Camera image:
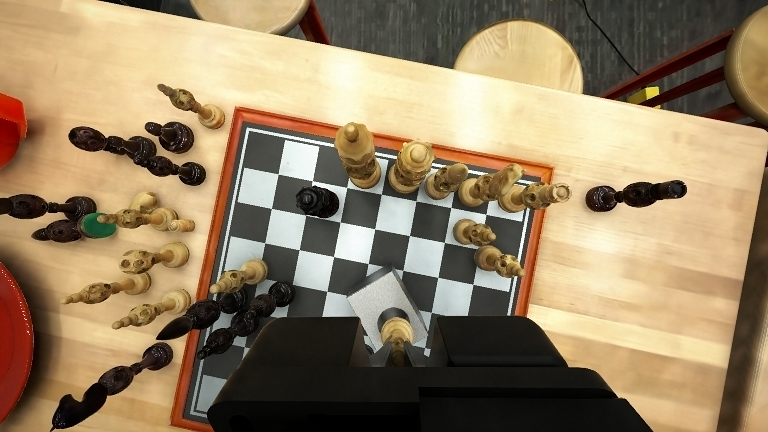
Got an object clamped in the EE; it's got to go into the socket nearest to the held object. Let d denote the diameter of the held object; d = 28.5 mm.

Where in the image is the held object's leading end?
(396, 334)
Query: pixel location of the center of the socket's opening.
(393, 324)
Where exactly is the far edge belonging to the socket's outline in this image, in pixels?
(394, 341)
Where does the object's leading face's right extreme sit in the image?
(413, 333)
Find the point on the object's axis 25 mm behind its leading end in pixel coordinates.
(397, 342)
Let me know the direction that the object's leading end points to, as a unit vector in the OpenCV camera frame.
[0.04, 0.25, 0.97]
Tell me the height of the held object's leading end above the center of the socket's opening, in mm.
12
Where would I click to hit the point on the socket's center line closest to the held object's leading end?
(394, 330)
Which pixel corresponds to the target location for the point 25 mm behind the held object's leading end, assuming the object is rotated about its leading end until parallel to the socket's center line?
(398, 350)
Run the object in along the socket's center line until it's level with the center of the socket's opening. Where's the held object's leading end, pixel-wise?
(396, 328)
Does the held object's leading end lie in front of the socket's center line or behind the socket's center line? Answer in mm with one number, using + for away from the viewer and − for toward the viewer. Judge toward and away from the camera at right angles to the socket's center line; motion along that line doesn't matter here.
4
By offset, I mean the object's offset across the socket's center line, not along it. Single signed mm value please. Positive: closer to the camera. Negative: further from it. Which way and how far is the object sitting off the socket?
-4
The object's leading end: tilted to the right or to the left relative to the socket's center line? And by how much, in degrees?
0.6° right
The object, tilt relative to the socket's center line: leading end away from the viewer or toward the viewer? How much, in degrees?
13.3° away
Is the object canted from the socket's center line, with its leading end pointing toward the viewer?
No
